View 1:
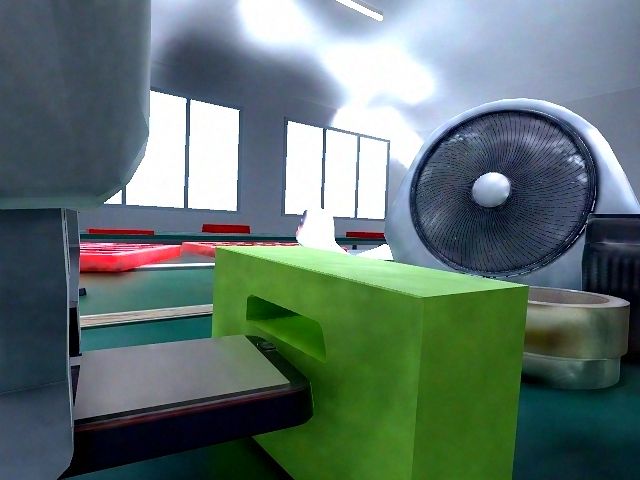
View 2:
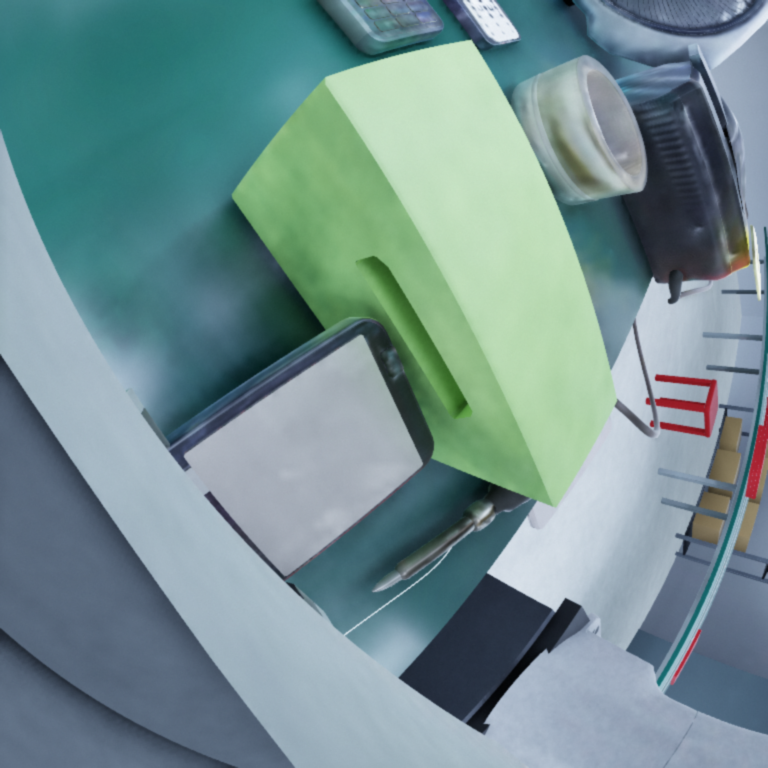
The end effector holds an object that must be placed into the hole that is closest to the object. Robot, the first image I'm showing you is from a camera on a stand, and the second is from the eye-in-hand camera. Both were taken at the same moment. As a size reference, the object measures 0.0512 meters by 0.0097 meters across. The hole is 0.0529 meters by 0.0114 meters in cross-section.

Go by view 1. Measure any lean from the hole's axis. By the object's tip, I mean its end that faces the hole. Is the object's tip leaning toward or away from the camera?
It's leaning toward the camera.
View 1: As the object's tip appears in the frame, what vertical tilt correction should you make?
Tip tilted up
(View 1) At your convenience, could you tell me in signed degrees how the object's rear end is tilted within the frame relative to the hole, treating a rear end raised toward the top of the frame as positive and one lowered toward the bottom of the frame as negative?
+2°
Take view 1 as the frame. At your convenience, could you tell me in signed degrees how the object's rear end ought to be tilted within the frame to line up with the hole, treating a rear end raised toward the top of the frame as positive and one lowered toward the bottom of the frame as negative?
-2°
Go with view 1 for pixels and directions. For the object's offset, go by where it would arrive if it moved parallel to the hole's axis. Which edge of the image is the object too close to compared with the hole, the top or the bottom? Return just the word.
bottom
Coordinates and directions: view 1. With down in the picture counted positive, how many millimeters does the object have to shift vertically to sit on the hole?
-14.7 mm
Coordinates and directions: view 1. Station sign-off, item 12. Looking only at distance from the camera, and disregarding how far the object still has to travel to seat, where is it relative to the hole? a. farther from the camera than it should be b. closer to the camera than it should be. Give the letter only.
b
